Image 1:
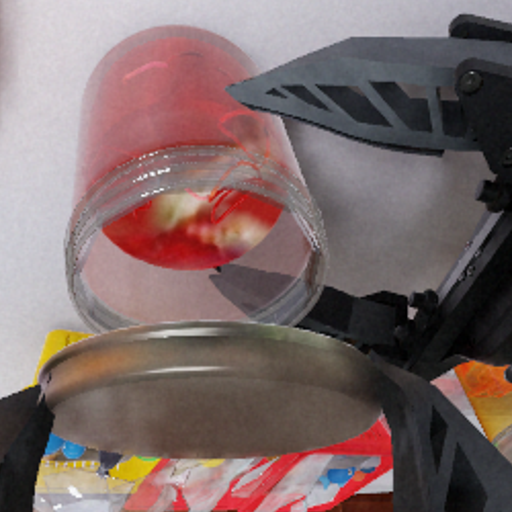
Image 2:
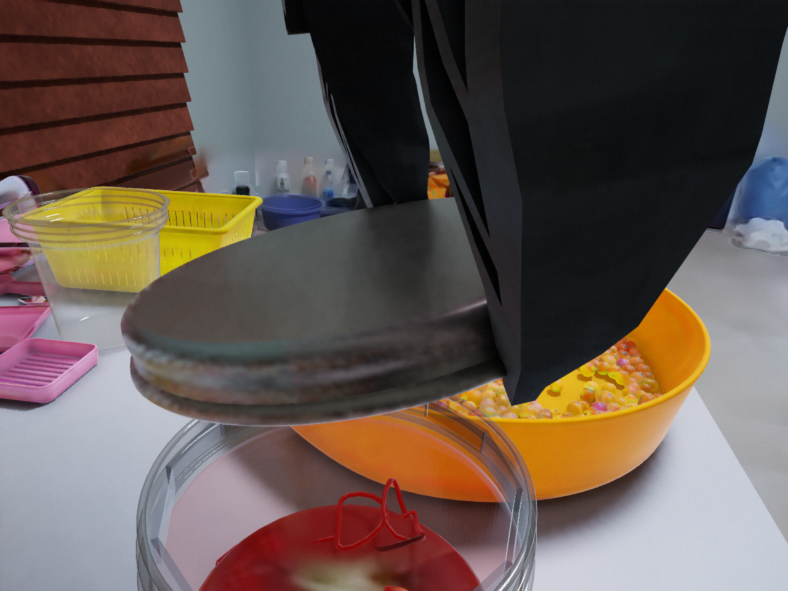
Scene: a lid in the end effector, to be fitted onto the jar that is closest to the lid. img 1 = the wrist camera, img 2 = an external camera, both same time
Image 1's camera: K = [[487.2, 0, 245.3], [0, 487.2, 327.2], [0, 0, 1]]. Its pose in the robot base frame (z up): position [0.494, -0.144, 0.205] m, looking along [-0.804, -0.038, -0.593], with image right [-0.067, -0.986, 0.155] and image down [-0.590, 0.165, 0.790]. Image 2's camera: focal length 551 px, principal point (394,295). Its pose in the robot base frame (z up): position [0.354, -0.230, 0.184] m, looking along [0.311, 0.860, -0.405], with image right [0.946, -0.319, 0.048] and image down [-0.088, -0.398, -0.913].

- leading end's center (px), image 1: (213,391)
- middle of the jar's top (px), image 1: (203,290)
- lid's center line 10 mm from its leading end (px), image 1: (212,429)
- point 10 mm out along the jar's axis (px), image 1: (206,314)
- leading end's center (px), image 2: (369,298)
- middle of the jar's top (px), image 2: (343,469)
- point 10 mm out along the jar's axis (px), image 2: (344,432)
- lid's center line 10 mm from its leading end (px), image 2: (358,248)
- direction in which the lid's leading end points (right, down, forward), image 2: [0.18, 0.93, 0.33]
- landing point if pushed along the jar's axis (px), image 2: (363,462)
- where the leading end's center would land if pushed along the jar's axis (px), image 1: (198,281)
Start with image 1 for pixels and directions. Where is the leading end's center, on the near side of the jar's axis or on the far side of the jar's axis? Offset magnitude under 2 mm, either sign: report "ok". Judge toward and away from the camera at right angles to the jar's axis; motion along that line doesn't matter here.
near side
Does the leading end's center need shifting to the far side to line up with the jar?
yes
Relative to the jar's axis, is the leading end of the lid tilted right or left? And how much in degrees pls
right, 8 degrees
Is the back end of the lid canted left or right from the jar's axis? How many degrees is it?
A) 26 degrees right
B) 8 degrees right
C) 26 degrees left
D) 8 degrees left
D
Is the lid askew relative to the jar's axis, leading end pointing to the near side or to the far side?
near side
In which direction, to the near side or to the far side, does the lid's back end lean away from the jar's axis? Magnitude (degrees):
far side, 11 degrees
